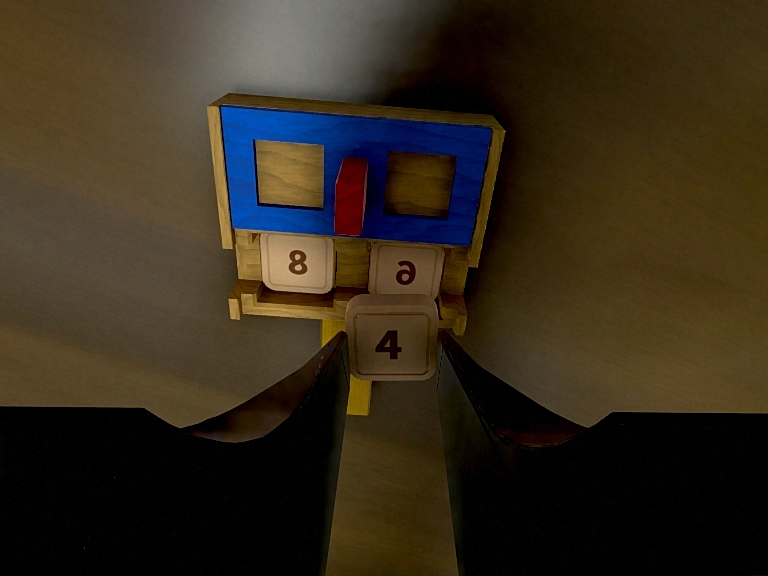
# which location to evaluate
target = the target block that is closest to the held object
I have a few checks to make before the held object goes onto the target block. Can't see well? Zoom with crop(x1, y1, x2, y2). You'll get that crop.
crop(280, 200, 480, 400)
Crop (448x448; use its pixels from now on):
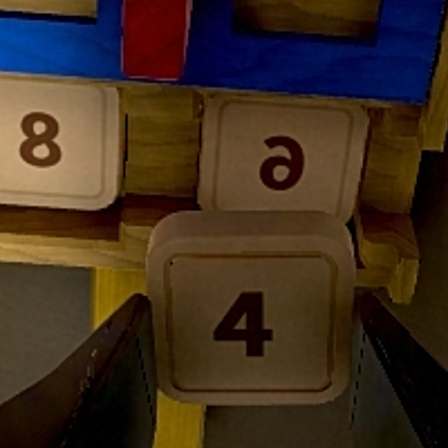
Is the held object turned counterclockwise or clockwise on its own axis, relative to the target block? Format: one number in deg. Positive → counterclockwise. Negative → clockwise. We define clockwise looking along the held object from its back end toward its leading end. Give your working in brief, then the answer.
Across its leading end, its midline runs from [153, 295] to [349, 294]
Matched to the target block, that would run from [153, 287] to [348, 302]
So it's rolled about 5° counterclockwise
=> 5
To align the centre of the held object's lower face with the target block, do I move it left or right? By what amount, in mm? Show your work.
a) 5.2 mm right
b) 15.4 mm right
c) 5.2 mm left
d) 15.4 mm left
Leading end at [251, 295], target block at [281, 162]
Gap along the axis ≈ 37.5 mm
Pushed straight on, it lands at [251, 164]
Its miss has a component of 29.9 px left
Scale that way ≈ 5.8 px/mm
Offset = 29.9 / 5.8 = 5.2 mm
=> a
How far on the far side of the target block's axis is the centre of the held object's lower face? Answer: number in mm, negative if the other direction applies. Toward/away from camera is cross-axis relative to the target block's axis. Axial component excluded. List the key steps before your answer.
Leading end at [251, 295], target block at [281, 162]
Gap along the axis ≈ 37.5 mm
Pushed straight on, it lands at [251, 164]
Its miss has a component of 0.6 px farther from the camera
Scale that way ≈ 5.03 px/mm
Offset = 0.6 / 5.03 = 0.1 mm
=> 0.1
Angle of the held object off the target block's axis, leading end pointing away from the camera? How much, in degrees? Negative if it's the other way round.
4
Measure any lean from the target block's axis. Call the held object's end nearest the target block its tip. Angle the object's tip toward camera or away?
toward
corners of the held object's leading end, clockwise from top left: [147, 209], [353, 208], [346, 374], [158, 374]
